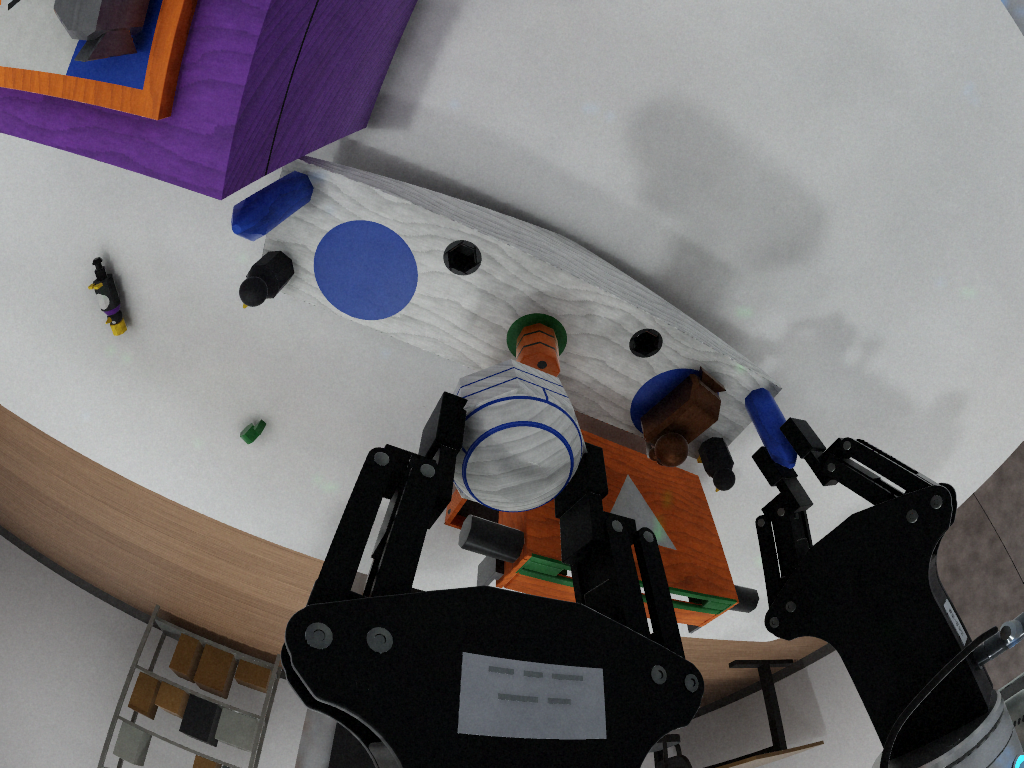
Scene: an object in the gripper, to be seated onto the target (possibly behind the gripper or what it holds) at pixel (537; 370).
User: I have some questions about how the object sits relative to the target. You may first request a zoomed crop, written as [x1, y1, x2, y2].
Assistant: [380, 280, 620, 520]
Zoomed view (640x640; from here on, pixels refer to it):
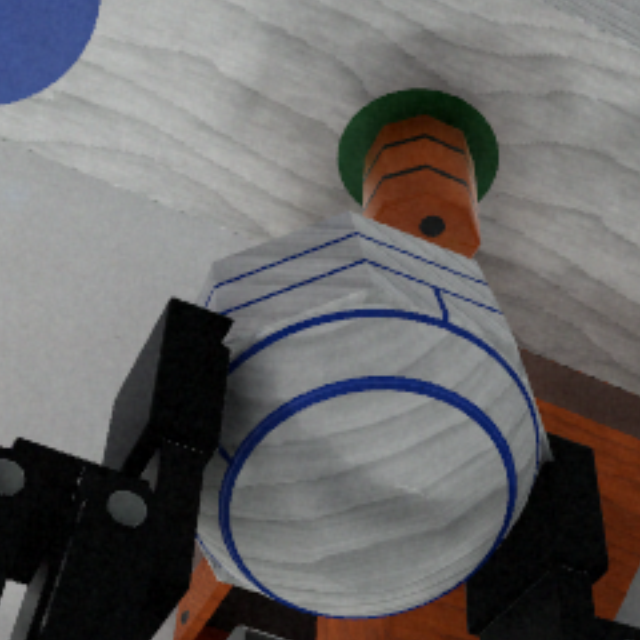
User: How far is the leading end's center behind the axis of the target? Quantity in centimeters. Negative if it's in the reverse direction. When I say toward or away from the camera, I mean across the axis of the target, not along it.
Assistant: -0.27
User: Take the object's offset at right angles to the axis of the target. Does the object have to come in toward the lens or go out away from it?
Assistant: out
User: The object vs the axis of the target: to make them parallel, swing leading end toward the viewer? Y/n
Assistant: Yes
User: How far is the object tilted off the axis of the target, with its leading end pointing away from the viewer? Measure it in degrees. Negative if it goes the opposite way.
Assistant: 12
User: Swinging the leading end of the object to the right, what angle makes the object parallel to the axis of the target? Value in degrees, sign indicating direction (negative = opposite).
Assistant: 9
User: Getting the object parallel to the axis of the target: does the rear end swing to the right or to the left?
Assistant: Left
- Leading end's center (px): [339, 375]
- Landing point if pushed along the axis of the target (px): [348, 224]
